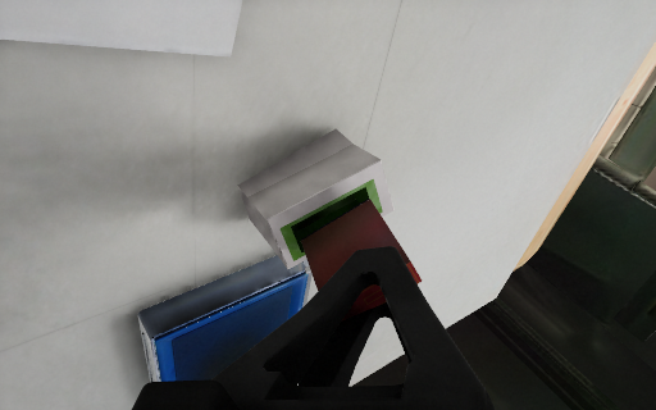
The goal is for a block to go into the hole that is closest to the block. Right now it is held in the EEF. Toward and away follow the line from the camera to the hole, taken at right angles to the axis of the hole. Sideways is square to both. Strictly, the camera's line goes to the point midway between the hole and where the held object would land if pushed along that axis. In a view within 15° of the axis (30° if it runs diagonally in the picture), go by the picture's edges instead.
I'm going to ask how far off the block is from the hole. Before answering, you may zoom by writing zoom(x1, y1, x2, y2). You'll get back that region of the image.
zoom(220, 90, 460, 330)
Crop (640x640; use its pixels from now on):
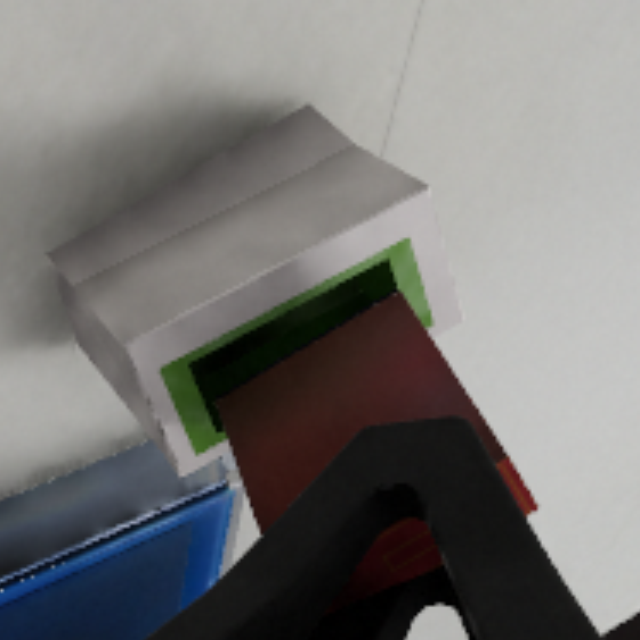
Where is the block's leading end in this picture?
[320, 365]
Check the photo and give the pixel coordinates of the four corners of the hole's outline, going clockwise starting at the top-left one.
[187, 364], [388, 257], [409, 328], [217, 434]
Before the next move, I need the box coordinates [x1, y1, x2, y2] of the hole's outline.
[187, 257, 409, 434]
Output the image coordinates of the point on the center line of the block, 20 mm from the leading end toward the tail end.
[358, 441]
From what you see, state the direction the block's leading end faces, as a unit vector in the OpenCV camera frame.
[-0.24, -0.49, 0.84]
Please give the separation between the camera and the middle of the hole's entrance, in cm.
20.0 cm
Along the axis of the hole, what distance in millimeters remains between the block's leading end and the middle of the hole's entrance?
7.4 mm
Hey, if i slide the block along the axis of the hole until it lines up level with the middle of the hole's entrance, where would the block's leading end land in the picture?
[298, 345]
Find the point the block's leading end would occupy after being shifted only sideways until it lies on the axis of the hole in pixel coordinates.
[324, 365]
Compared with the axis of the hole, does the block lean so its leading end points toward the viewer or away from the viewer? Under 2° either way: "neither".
away
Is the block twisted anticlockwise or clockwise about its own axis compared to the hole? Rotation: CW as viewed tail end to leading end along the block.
anticlockwise
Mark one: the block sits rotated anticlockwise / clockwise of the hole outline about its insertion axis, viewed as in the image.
anticlockwise
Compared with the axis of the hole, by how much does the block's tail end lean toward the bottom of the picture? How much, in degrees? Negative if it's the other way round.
12
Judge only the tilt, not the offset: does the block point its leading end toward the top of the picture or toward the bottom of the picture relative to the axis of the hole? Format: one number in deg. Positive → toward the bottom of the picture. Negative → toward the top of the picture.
-12
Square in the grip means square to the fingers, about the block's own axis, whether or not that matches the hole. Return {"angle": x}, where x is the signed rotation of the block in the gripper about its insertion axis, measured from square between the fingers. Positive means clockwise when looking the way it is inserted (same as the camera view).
{"angle": -11}
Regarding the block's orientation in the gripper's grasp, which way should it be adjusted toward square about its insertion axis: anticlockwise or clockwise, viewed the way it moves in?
Clockwise
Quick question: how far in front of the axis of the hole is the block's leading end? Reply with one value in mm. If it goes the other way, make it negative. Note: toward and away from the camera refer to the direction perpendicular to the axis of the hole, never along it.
0.7
